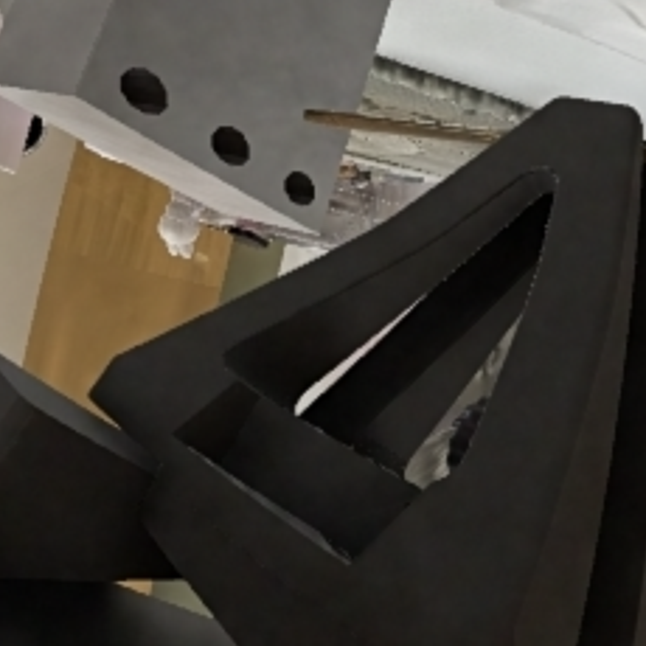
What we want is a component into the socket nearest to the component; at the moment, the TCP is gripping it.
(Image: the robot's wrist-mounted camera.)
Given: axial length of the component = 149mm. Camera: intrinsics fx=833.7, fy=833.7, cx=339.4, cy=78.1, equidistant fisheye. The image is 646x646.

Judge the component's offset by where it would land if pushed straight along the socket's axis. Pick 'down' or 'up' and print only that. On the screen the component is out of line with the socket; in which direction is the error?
up
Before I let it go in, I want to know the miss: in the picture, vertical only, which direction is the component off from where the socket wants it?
Up
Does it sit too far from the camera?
Yes.
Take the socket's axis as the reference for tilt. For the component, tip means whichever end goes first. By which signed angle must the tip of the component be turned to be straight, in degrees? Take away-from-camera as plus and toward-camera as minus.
-12°
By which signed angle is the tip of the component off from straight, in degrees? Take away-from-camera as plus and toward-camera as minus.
+12°
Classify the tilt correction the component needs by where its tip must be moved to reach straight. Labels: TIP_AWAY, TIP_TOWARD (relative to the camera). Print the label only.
TIP_TOWARD
